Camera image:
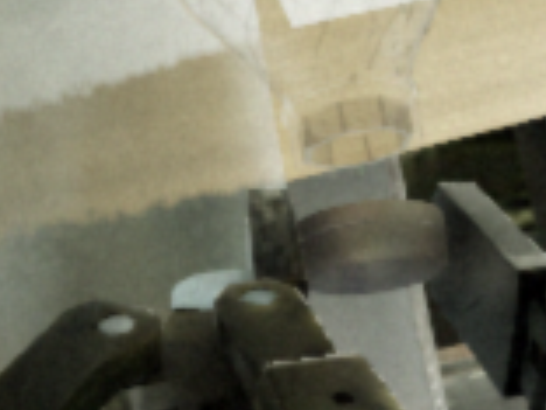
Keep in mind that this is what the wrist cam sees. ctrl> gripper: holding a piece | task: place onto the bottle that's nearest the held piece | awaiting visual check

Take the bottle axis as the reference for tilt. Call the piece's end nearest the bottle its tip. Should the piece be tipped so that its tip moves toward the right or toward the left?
Its tip should move toward the left.
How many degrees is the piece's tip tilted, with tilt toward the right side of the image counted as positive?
4°
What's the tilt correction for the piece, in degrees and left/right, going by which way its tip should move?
4° left
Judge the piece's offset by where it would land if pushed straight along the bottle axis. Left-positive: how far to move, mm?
-1.1 mm
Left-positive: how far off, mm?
1.1 mm
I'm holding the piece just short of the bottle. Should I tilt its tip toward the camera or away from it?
Toward the camera.
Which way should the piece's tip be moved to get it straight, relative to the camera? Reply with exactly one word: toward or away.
toward
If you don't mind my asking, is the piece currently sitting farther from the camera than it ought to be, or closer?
closer
